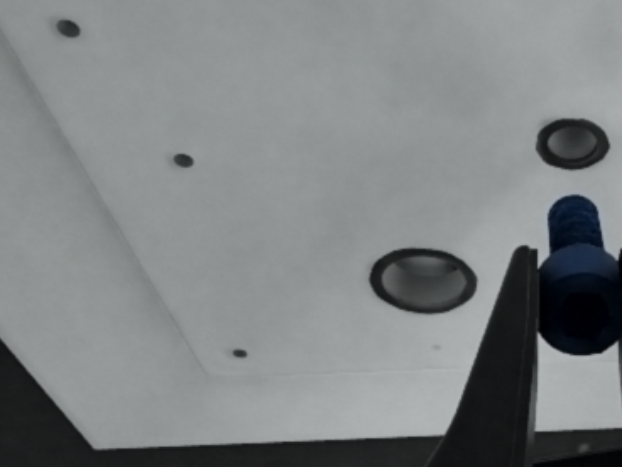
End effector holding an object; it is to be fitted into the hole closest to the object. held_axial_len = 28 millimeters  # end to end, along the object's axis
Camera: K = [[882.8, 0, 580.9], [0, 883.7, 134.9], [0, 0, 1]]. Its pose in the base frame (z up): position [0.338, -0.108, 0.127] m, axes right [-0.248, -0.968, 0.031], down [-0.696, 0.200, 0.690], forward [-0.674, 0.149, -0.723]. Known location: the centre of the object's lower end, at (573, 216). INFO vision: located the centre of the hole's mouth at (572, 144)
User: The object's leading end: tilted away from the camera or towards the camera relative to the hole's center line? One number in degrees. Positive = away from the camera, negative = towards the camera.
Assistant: 23.0

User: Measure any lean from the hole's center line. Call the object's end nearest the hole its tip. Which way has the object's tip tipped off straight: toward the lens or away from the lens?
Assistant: Away from the lens, by 23.0°.

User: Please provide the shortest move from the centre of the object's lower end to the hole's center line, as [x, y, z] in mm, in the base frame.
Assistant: [-1.8, 0.2, 0.0]

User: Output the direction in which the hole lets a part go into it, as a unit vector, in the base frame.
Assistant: [0.00, 0.00, -1.00]

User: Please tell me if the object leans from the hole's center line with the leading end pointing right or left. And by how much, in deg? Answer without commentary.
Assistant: 0.7° left

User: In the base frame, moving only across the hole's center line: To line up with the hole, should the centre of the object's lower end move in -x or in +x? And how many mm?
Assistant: 1.8 mm -x

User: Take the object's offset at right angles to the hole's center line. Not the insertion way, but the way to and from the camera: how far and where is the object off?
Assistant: 1.8 mm too close to the camera

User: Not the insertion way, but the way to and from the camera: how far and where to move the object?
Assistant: 1.8 mm farther from the camera

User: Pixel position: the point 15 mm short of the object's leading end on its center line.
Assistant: (575, 262)

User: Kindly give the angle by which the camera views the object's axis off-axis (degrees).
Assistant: 25.9

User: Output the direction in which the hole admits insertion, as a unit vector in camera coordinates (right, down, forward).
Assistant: [-0.03, -0.69, 0.72]

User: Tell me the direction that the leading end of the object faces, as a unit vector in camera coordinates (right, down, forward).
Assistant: [-0.03, -0.35, 0.94]

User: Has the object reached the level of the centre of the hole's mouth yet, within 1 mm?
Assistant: No

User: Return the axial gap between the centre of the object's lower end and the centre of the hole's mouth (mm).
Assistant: 18.2

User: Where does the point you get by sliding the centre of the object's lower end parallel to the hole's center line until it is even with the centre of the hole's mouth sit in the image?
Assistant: (570, 137)

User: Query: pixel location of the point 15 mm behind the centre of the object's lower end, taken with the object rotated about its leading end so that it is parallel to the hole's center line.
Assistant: (575, 293)
